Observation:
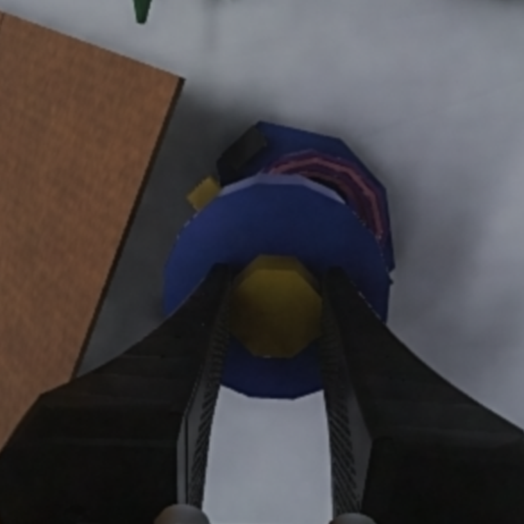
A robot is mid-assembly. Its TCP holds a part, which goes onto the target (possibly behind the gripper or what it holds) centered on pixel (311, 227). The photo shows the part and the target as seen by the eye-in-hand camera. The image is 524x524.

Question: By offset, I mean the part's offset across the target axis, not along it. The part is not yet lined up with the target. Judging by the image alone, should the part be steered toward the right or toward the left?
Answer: Toward the right
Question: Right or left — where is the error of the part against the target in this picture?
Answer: Left
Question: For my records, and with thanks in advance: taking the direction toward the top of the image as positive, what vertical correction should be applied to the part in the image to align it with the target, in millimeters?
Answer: +11.6 mm
